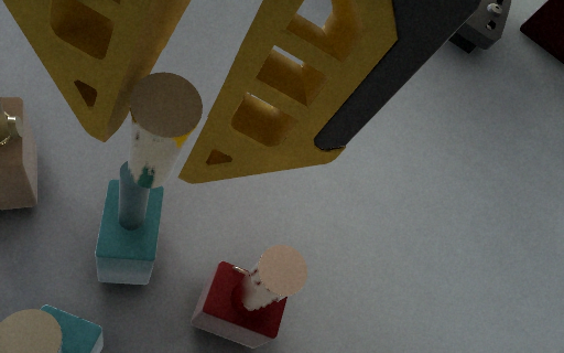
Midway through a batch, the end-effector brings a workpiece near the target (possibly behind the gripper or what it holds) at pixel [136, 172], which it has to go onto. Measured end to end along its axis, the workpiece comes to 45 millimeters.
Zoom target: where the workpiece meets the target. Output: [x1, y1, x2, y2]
[90, 90, 210, 210]
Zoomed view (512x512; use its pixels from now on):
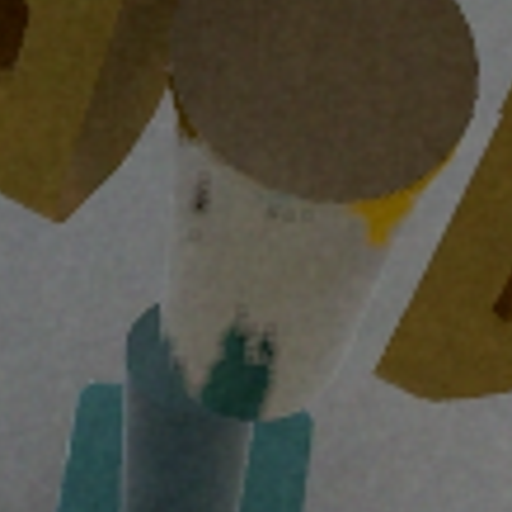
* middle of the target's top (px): (195, 353)
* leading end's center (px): (254, 333)
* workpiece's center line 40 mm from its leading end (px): (317, 99)
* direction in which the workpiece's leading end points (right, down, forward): [-0.35, 0.28, 0.90]
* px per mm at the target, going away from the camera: 12.9
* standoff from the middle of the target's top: 3 mm
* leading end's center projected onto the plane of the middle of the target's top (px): (251, 352)
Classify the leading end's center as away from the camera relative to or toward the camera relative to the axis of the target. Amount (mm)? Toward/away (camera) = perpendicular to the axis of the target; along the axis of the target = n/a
away, 1 mm
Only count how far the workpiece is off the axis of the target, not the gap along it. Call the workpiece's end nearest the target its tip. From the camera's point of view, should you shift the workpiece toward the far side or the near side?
The near side
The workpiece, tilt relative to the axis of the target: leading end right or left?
left
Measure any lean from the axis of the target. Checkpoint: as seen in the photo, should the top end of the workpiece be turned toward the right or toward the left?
left
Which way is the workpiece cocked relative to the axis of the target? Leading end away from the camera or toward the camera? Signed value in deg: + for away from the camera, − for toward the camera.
9.9
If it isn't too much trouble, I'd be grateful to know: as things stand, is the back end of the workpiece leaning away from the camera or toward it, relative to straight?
Toward
